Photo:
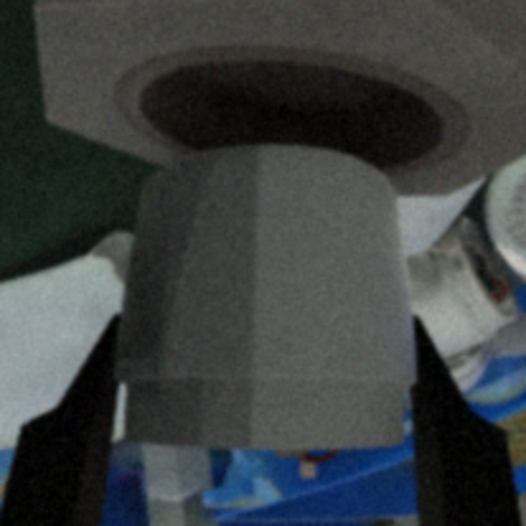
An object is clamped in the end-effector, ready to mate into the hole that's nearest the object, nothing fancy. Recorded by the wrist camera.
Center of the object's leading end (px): (268, 185)
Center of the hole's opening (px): (290, 127)
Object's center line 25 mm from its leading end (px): (267, 299)
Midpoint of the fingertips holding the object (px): (266, 320)
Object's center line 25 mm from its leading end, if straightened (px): (253, 300)
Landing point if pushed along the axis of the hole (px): (271, 161)
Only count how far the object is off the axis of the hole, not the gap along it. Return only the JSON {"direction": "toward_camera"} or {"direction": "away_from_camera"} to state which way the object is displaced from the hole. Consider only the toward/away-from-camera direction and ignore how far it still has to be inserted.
{"direction": "away_from_camera"}
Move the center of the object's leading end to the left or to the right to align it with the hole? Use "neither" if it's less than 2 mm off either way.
Right
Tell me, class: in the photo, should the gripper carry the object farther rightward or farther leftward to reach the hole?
It should carry it farther rightward.
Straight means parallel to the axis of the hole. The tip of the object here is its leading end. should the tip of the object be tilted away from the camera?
no
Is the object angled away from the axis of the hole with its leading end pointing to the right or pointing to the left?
Left
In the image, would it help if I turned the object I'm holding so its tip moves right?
Yes
